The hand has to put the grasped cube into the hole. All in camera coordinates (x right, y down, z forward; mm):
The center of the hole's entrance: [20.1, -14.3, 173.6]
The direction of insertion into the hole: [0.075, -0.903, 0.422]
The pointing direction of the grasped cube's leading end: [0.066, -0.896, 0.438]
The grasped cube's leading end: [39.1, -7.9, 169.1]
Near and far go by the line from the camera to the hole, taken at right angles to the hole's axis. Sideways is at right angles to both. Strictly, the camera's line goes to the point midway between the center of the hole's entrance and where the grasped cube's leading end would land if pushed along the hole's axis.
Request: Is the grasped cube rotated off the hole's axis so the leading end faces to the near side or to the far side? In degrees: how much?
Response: 1° to the far side

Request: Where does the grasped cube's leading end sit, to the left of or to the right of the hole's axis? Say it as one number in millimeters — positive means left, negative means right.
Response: -19.5

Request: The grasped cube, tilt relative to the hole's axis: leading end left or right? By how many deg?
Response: 1° left
